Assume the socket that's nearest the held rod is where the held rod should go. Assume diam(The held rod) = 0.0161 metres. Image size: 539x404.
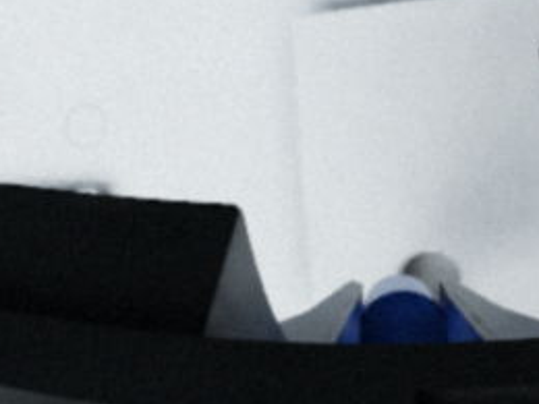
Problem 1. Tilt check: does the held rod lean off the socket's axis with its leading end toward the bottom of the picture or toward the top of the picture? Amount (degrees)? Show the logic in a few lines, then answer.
Leading end at [399, 307]
30 mm back along its center line: [401, 321]
If it were straight, that would be at [384, 309]
The difference has a component of 12.2 px toward the bottom of the picture
At about 4.79 px/mm, that's 12.2 / 4.79 = 2.5 mm
Its back end leans asin(2.5 / 30) = 5° that way, so its leading end points toward the top of the picture
Final answer: 5° up
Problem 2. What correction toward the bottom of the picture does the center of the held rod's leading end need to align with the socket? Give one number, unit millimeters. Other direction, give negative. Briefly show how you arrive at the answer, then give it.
Leading end at [399, 307], socket at [428, 279]
Gap along the axis ≈ 24.6 mm
Pushed straight in, it lands at [408, 305]
Its miss has a component of 26.3 px toward the bottom of the picture
Scale that way ≈ 3.63 px/mm
Offset = 26.3 / 3.63 = 7.2 mm
Final answer: -7.2
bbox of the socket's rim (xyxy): [396, 248, 460, 309]
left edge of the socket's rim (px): [396, 279]
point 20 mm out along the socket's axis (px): [423, 277]
